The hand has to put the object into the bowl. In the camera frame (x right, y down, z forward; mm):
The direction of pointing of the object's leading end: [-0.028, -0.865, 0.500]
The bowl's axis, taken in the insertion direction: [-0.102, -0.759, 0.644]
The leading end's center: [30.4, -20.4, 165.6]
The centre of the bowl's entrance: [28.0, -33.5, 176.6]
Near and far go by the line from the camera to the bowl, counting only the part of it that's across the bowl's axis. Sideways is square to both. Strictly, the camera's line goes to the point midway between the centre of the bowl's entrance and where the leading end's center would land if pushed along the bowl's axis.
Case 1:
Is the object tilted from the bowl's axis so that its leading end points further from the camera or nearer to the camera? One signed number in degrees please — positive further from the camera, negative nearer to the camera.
-8
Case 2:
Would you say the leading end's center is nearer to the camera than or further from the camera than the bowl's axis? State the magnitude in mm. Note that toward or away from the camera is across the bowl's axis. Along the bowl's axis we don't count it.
0 mm
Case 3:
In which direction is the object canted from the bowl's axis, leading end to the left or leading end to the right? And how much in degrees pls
Right, 7°
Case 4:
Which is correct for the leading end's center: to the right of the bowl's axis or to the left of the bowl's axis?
Right
